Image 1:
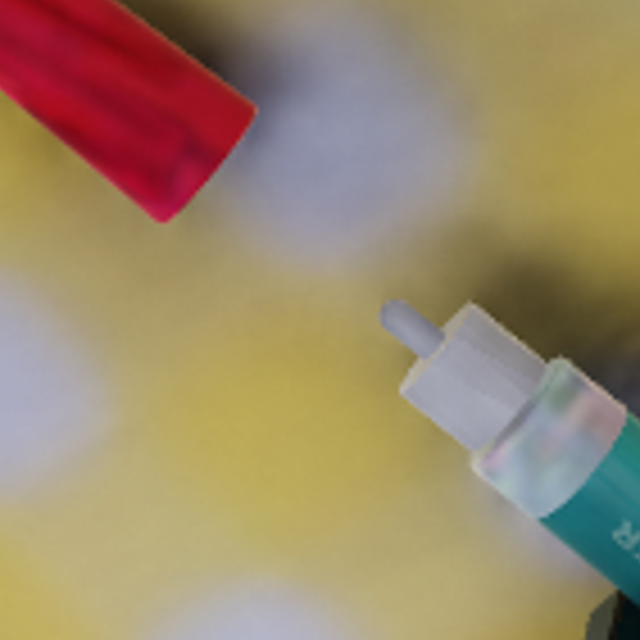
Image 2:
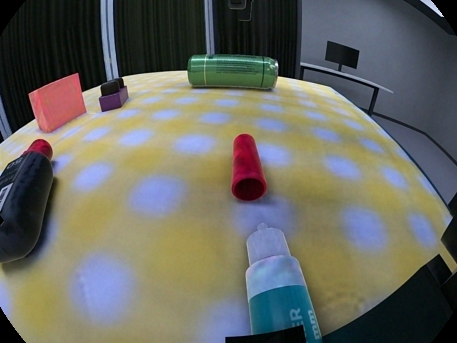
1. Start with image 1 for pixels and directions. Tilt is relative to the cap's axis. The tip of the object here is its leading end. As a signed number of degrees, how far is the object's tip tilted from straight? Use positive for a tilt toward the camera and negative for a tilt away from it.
-8°
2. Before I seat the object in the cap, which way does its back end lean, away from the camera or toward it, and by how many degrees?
Toward the camera, by 8 degrees.
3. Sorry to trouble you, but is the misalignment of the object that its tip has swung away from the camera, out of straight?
Yes
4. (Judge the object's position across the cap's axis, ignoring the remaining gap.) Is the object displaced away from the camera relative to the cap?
No
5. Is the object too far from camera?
No
